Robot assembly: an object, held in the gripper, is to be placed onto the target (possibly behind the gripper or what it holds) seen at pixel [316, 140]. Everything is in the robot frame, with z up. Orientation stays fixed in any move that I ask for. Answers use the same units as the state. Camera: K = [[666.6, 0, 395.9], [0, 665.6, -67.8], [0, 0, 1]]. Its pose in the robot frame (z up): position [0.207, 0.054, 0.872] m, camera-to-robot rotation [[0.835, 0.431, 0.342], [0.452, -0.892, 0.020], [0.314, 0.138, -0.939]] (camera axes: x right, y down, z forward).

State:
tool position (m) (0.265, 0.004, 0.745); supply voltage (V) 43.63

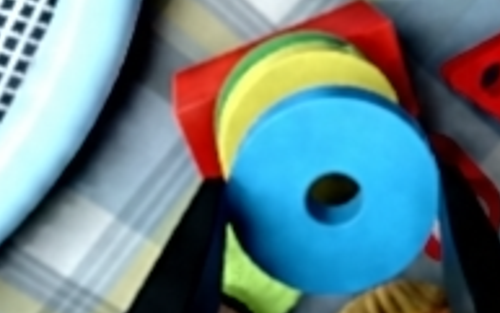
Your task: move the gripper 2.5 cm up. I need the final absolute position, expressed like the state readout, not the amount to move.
(0.265, 0.004, 0.770)

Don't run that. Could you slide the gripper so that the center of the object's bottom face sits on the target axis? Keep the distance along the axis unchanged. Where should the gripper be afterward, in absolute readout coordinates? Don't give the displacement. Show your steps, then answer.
Now at (0.265, 0.004, 0.745)
Move by (-0.002, 0.001, 0.000)
x: 0.265 - 0.002 = 0.263
y: 0.004 + 0.001 = 0.005
z: 0.745 + 0.000 = 0.745
Answer: (0.263, 0.005, 0.745)
